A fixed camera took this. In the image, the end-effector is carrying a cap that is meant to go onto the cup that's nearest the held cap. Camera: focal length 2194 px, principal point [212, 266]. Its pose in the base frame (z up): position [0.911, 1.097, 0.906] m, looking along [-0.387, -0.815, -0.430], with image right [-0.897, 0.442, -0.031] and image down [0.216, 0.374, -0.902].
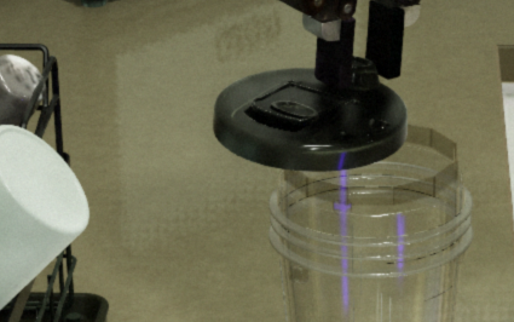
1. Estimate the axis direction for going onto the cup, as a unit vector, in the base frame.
[0.00, 0.00, -1.00]

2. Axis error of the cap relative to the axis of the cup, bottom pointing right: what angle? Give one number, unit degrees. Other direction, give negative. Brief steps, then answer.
Bottom at [309, 129]
20 mm back along its center line: [311, 93]
If it were straight, that would be at [309, 92]
The difference has a component of 2.0 px right
At about 2.01 px/mm, that's 2.0 / 2.01 = 1.0 mm
Its tail end leans asin(1.0 / 20) = 3° that way, so its bottom points left
=> -3

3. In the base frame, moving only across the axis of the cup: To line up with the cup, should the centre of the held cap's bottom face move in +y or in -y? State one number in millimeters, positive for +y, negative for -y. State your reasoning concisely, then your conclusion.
Move right ≈ 30.3 mm, along [-0.87, 0.49, 0.00]
Move away from the camera ≈ -6.9 mm, along [-0.49, -0.87, 0.00]
y: 30.3 × 0.49 + -6.9 × -0.87 = 20.8 mm
=> +20.8

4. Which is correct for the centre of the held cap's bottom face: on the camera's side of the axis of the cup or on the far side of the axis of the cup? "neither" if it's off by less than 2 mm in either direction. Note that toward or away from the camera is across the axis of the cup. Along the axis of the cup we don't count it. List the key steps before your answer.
Bottom at [309, 129], cup at [370, 152]
Gap along the axis ≈ 9.9 mm
Pushed straight on, it lands at [310, 147]
Its miss has a component of 5.3 px away from the camera
Scale that way ≈ 0.76 px/mm
Offset = 5.3 / 0.76 = 7.0 mm
=> far side

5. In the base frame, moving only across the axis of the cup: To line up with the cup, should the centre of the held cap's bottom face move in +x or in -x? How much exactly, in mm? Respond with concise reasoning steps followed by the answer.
Move right ≈ 30.3 mm, along [-0.87, 0.49, 0.00]
Move away from the camera ≈ -6.9 mm, along [-0.49, -0.87, 0.00]
x: 30.3 × -0.87 + -6.9 × -0.49 = -23.0 mm
=> -x, 23.0 mm

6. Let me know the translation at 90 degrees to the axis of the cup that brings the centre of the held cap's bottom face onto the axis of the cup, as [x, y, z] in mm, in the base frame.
[-23.1, 20.8, 0.0]

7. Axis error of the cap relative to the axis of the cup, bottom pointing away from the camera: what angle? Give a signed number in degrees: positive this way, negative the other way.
+3

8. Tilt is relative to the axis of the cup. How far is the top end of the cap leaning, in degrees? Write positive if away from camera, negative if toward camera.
-3°
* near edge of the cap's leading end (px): [308, 172]
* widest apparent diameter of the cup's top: 175 px
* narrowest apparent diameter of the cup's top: 67 px
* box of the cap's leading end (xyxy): [213, 89, 406, 172]
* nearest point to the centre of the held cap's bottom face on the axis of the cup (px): [370, 134]
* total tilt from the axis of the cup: 4 degrees
